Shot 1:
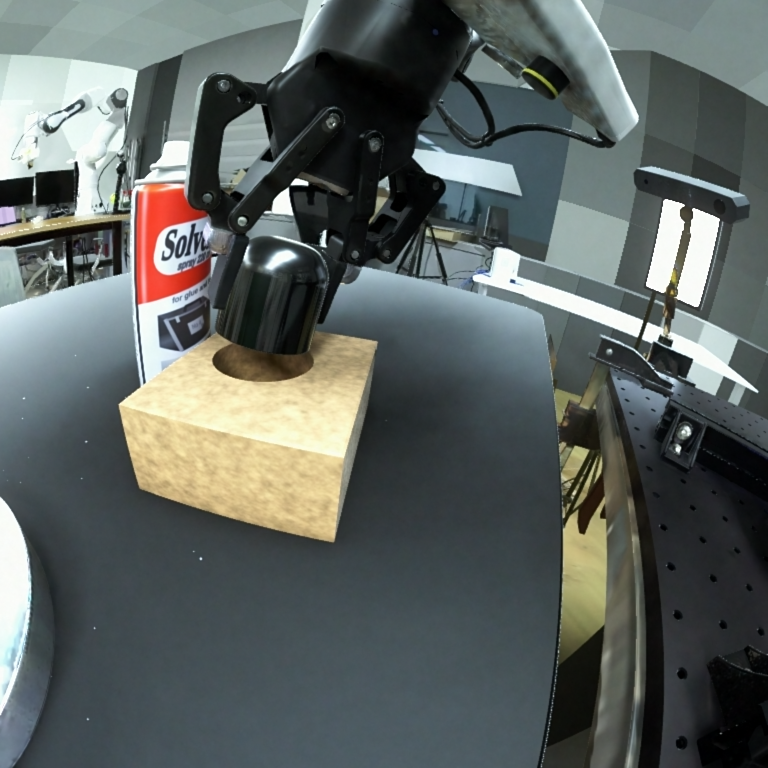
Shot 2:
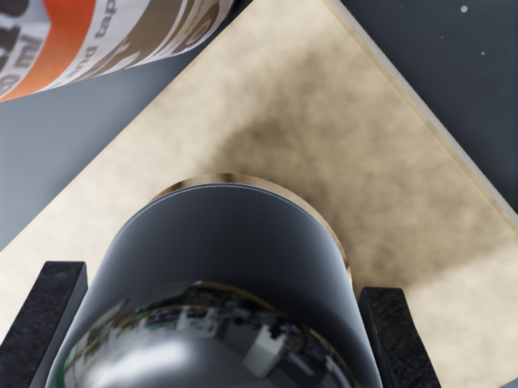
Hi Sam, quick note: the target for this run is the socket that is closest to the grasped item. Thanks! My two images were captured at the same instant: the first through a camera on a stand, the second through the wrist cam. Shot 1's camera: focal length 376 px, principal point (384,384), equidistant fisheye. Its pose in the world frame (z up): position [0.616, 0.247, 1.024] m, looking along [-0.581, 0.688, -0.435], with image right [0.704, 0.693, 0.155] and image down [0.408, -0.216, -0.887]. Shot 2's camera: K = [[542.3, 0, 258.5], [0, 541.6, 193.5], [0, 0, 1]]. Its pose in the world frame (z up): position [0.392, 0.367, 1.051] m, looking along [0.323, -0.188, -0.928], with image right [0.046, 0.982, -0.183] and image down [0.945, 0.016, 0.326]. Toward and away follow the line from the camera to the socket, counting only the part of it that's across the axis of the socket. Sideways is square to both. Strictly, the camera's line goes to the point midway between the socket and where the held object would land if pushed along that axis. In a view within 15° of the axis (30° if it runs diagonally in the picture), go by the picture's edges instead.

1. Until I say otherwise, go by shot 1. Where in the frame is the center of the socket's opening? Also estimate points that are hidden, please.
(263,358)
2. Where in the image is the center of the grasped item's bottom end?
(262,336)
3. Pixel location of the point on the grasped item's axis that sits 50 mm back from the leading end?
(287,244)
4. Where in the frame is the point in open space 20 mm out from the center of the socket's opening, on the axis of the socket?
(264,322)
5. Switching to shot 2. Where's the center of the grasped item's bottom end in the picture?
(224,299)
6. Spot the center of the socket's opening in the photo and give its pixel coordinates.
(232,285)
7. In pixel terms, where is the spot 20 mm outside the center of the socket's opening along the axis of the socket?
(210,333)
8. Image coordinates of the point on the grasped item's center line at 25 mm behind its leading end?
(218,378)
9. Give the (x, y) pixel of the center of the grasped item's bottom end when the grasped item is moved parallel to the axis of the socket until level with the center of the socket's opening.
(236,274)
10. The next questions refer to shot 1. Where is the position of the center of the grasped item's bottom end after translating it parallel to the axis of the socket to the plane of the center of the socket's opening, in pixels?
(262,356)
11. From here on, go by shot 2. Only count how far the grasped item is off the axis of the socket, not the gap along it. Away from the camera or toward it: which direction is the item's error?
Toward the camera.
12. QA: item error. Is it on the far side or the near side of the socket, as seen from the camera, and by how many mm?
Near side, 3.1 mm
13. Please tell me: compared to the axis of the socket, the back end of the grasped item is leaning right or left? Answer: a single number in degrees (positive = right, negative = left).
+12
